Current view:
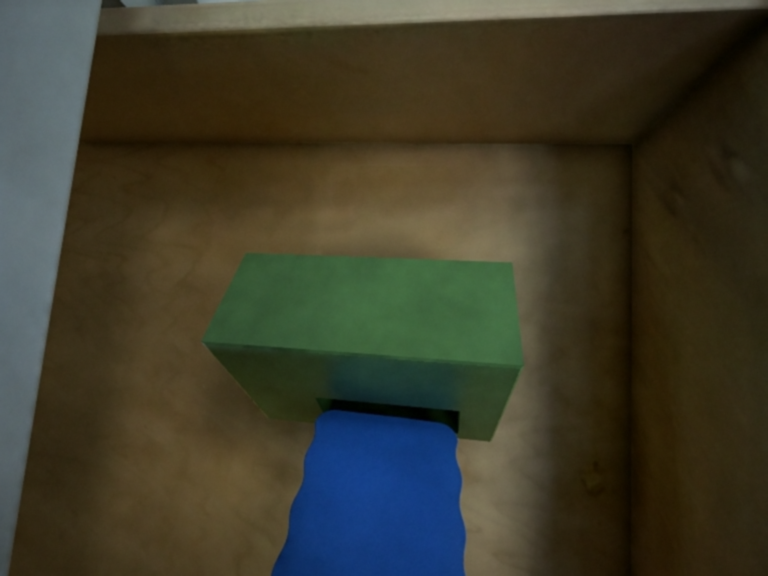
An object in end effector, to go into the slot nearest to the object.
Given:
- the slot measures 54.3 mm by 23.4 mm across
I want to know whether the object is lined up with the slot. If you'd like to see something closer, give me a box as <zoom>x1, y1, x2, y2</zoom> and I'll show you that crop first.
<zoom>250, 276, 550, 576</zoom>
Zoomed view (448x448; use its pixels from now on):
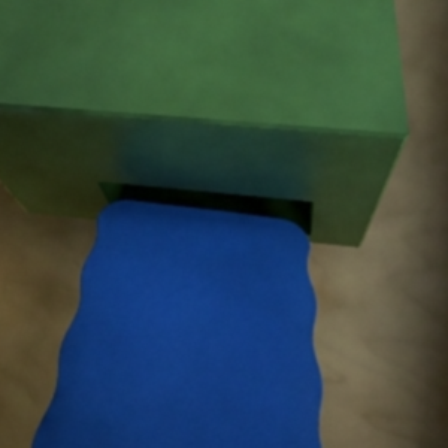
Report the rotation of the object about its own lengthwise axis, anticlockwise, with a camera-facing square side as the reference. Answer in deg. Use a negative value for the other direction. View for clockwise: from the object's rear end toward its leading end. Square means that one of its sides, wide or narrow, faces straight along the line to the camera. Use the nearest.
-1
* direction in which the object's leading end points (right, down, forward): [0.10, -0.55, 0.83]
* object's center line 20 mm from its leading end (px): (195, 309)
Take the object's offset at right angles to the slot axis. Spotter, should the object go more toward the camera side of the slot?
Yes
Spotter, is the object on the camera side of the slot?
No
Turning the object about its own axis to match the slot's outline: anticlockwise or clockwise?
anticlockwise
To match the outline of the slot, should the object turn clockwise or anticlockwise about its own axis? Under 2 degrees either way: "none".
anticlockwise
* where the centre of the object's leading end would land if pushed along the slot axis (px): (206, 216)
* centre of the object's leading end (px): (204, 234)
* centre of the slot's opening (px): (207, 209)
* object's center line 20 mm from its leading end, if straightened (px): (193, 318)
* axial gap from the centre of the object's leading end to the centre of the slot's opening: 4.6 mm
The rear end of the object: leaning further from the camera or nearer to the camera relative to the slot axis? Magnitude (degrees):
18 degrees nearer
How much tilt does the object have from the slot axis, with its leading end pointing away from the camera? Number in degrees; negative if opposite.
18
